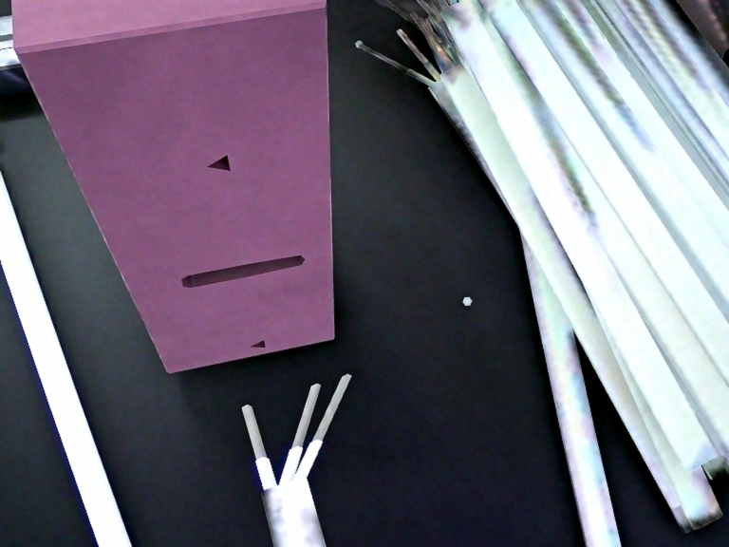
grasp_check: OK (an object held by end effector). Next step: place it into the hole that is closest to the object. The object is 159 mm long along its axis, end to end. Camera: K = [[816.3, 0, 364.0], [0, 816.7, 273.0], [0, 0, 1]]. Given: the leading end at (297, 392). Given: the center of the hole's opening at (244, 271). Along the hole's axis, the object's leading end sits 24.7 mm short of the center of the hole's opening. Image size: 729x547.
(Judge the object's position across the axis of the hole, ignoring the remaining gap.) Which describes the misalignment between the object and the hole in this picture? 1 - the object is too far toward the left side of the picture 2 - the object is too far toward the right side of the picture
2

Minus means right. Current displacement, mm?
-5.7 mm

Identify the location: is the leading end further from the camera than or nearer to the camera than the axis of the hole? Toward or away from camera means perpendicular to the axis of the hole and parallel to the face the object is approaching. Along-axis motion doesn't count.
Further

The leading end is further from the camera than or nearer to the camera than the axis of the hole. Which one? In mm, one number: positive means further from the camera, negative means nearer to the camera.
9.8

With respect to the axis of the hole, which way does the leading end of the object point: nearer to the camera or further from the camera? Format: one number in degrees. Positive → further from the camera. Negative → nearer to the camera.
13

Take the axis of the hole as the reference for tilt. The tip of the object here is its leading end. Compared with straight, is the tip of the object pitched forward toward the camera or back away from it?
The tip is pitched back away from the camera.

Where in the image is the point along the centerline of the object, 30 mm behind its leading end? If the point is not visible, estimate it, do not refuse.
(341, 523)

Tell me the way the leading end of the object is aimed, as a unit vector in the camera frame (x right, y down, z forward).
[-0.32, -0.69, 0.65]

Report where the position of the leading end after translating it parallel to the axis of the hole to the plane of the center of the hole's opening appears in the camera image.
(275, 288)
